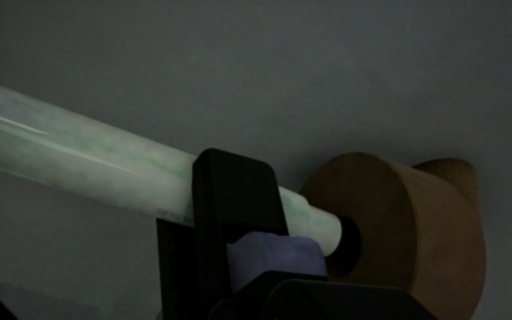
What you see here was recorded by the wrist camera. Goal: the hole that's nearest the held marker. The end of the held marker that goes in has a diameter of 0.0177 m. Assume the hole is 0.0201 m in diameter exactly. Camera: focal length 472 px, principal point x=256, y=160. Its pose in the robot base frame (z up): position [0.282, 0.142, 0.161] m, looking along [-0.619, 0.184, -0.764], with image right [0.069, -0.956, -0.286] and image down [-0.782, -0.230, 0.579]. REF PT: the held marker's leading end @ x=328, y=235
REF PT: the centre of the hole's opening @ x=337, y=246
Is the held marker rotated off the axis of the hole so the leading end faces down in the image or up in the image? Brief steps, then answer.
Leading end at x=328, y=235
50 mm back along its center line: x=178, y=187
If it were straight, that would be at x=178, y=204
The difference has a component of 17.4 px up in the image
At about 3.96 px/mm, that's 17.4 / 3.96 = 4.4 mm
Its tail end leans asin(4.4 / 50) = 5° that way, so its leading end points down in the image
Final answer: down
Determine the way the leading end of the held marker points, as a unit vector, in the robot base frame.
[-0.47, -0.79, -0.39]
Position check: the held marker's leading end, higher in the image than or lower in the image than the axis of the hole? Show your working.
Leading end at x=328, y=235, hole at x=337, y=246
Gap along the axis ≈ 7.0 mm
Pushed straight in, it lands at x=345, y=239
Its miss has a component of 8.0 px up in the image
Scale that way ≈ 3.22 px/mm
Offset = 8.0 / 3.22 = 2.5 mm
Final answer: higher
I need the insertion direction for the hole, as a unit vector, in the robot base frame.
[-0.44, -0.75, -0.49]
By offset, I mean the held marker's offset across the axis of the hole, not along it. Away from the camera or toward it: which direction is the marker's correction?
Away from the camera.
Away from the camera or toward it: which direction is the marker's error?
Toward the camera.
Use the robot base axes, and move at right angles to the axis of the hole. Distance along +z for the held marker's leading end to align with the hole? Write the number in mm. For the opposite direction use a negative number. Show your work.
Move down in the image ≈ 2.5 mm, along [-0.69, -0.06, 0.72]
Move farther from the camera ≈ 2.9 mm, along [-0.57, 0.65, -0.49]
z: 2.5 × 0.72 + 2.9 × -0.49 = 0.4 mm
Final answer: 0.4
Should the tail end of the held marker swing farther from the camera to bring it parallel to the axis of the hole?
no
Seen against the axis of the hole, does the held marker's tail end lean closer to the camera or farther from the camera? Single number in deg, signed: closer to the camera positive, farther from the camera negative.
-4
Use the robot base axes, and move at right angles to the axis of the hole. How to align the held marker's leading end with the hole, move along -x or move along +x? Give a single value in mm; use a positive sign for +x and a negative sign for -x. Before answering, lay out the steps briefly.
Move down in the image ≈ 2.5 mm, along [-0.69, -0.06, 0.72]
Move farther from the camera ≈ 2.9 mm, along [-0.57, 0.65, -0.49]
x: 2.5 × -0.69 + 2.9 × -0.57 = -3.4 mm
Final answer: -3.4
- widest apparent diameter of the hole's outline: 64 px
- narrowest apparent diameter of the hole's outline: 44 px
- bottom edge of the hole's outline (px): x=332, y=278
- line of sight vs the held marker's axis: 53°
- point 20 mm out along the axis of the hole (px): x=287, y=236
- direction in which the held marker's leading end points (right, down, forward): [0.84, 0.32, 0.44]
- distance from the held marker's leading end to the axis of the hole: 3.9 mm
